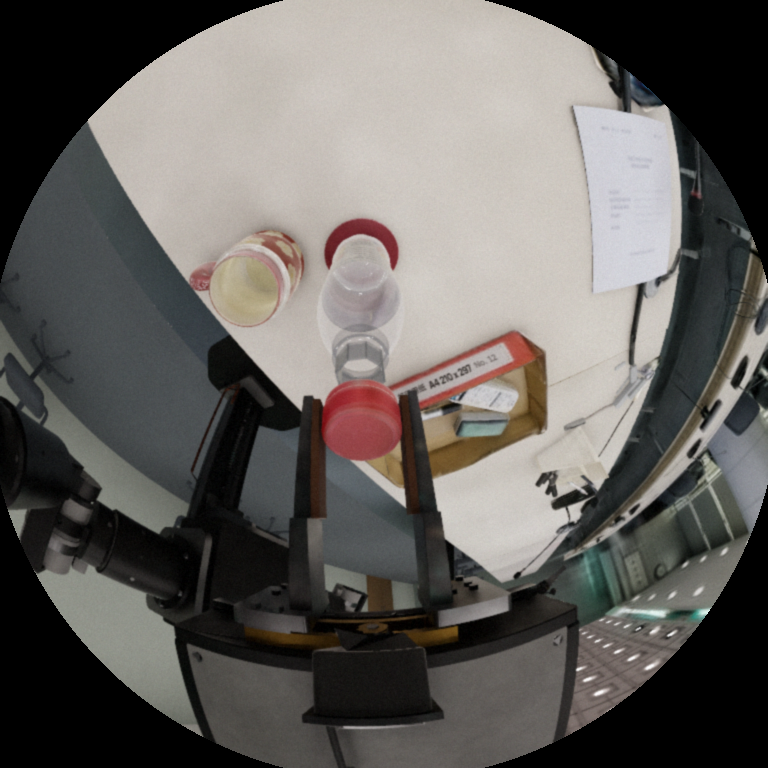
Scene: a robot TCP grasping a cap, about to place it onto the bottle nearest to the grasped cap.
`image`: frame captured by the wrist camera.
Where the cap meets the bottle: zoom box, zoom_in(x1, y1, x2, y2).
zoom_in(290, 300, 470, 480)
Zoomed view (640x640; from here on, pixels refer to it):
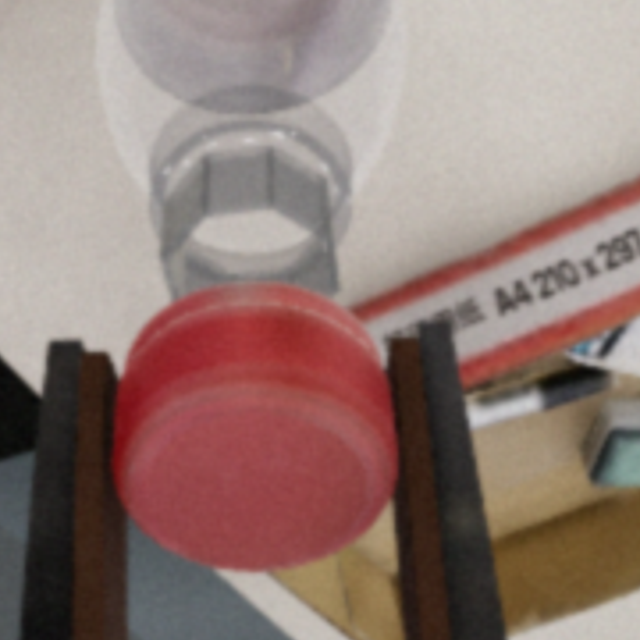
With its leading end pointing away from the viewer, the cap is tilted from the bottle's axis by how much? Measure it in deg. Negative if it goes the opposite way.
+6
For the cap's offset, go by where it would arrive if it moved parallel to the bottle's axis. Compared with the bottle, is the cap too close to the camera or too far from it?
Too close
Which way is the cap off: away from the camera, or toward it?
toward
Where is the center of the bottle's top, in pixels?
[250, 274]
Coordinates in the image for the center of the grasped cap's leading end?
[253, 385]
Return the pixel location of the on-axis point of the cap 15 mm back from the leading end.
[255, 474]
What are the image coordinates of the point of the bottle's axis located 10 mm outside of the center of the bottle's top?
[250, 321]
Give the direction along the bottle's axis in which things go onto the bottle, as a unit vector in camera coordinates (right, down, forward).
[-0.07, -0.67, 0.74]
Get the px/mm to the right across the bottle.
6.9
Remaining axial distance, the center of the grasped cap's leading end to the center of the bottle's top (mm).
26.7 mm
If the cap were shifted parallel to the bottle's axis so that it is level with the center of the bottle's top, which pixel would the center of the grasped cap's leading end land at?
[252, 247]
